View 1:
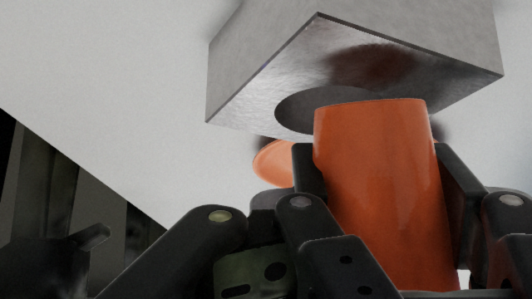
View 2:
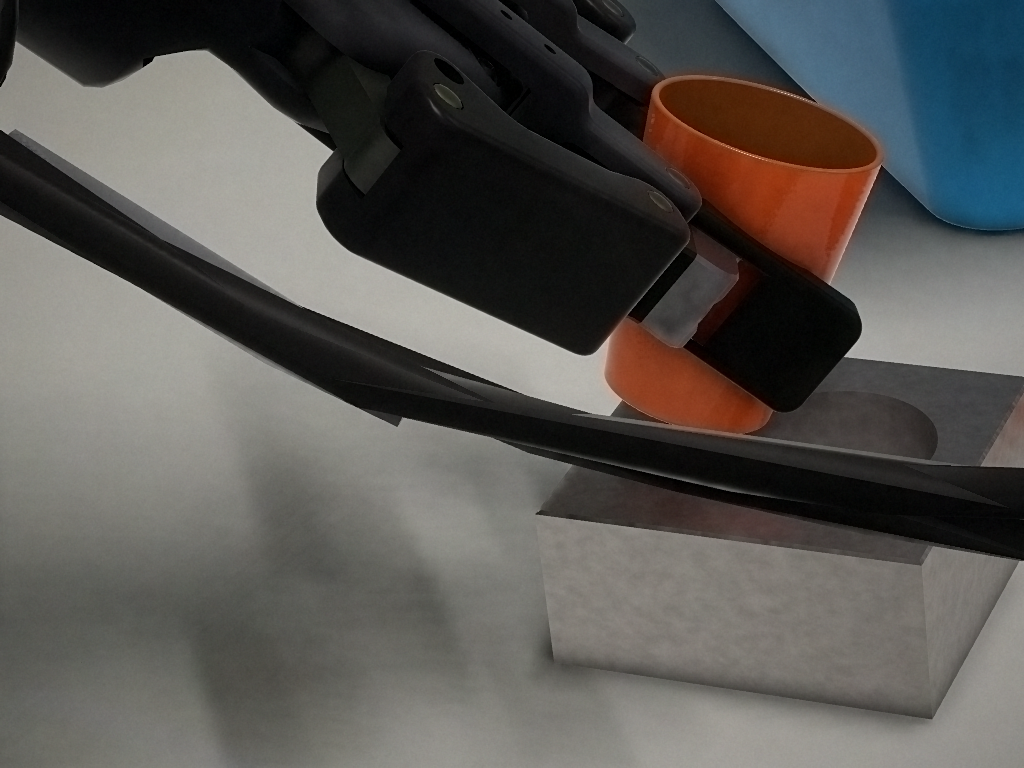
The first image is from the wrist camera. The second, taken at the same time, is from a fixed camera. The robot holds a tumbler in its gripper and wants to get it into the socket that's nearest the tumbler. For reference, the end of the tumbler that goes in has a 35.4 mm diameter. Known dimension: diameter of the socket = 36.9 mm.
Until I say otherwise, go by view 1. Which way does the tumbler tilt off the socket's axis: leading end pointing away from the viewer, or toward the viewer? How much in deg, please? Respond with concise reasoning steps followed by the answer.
If it were straight, the tumbler would be seen about 64° from end-on
It's seen about 85° from end-on
Its rear end leans 85 - 64 = 21° away from the viewer, so its leading end points toward the viewer
Answer: 21° toward
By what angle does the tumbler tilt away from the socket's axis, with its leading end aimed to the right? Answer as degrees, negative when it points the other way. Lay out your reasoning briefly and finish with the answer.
Leading end at (368, 104)
30 mm back along its center line: (377, 212)
If it were straight, that would be at (376, 208)
The difference has a component of 2.3 px to the right
At about 3.8 px/mm, that's 2.3 / 3.8 = 0.6 mm
Its rear end leans asin(0.6 / 30) = 1° that way, so its leading end points to the left
Answer: -1
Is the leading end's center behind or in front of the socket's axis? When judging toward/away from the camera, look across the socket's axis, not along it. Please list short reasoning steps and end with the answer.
View 1: leading end at (368, 104), socket at (331, 113)
View 2: leading end at (685, 396), socket at (832, 443)
Let g be the gap along the axis, d the offset away from view 1's camera, and s the offset to the right in view 1
s ≈ 11.3 mm
In view 1 it looks -1.8 mm out along the axis: 0.9 g + 0.44 d - 0.02 s = -1.8
In view 2 it looks -24.9 mm across the axis (right is positive): 0.96 d - 0.27 s = -24.9
Solving: g = 9.4 mm, d = -22.8 mm
Answer: in front
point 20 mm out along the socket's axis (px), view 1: (333, 170)
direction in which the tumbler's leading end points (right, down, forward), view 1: [-0.07, -1.00, 0.02]
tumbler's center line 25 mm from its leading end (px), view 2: (724, 268)
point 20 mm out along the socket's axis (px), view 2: (824, 344)
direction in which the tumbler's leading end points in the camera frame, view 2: [-0.25, 0.89, 0.38]
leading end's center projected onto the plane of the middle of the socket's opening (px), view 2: (690, 441)
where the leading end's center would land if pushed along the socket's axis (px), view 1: (366, 75)
